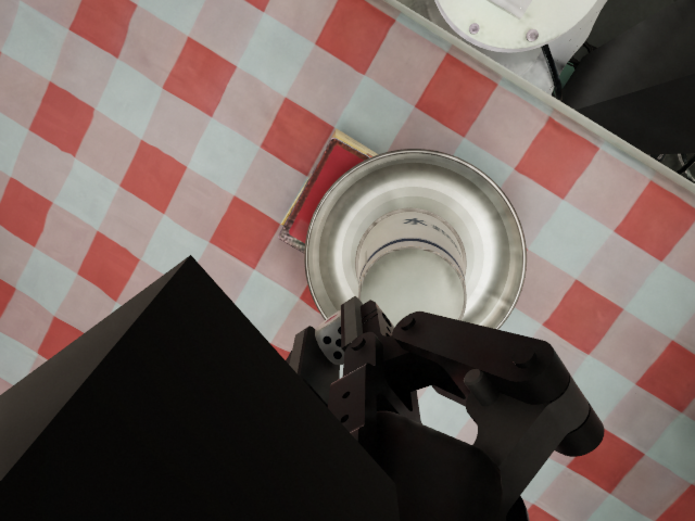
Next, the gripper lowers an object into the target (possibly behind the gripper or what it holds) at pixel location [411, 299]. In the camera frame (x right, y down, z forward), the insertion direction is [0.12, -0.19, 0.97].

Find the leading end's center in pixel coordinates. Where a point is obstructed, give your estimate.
(346, 329)
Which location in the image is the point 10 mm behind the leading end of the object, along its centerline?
(342, 336)
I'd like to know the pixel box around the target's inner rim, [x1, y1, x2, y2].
[360, 248, 464, 349]
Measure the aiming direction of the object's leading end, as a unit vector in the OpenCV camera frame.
[0.14, -0.17, 0.98]
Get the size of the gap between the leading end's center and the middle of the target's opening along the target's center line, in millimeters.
30.9 mm
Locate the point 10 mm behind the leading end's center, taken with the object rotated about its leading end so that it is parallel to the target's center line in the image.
(343, 337)
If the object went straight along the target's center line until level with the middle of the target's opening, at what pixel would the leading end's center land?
(353, 308)
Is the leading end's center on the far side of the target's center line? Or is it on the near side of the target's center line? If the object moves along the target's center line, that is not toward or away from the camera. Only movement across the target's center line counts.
Far side
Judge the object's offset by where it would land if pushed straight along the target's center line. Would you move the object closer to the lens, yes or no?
Yes
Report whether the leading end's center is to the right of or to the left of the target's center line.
Left
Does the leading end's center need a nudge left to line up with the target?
No
